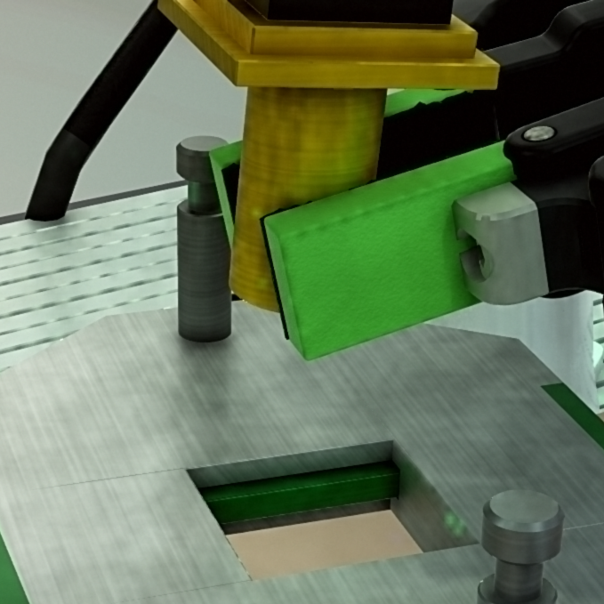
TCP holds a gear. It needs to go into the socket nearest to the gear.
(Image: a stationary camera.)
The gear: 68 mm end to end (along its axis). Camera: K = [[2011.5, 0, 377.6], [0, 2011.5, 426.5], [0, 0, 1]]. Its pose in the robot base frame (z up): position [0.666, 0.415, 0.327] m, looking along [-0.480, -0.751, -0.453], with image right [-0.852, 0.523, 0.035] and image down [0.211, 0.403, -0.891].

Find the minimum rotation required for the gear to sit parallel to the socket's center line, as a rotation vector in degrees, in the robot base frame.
[1, 5, 0]
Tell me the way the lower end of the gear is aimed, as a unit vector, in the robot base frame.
[0.09, -0.02, -1.00]
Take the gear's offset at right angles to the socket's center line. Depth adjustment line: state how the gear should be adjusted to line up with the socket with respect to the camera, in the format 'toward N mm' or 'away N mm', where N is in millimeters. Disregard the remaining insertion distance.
toward 27.4 mm
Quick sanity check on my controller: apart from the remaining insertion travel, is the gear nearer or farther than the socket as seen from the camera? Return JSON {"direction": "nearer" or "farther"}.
{"direction": "farther"}
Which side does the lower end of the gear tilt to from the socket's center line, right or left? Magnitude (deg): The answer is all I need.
5° left
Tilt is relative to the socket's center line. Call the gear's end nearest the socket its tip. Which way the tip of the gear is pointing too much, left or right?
It points too much to the left.
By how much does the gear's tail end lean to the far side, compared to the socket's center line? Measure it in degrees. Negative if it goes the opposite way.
1
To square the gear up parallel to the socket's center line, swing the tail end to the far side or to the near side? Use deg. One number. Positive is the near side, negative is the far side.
1
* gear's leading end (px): (294, 290)
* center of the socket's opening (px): (327, 504)
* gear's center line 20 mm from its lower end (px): (307, 175)
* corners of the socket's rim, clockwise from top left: (185, 468), (393, 438), (478, 543), (252, 579)
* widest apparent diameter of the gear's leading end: 133 px
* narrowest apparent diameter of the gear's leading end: 49 px
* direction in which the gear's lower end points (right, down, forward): [-0.12, 0.90, 0.43]
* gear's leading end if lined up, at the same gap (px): (331, 361)
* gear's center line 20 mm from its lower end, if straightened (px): (297, 176)
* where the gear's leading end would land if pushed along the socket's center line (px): (292, 425)
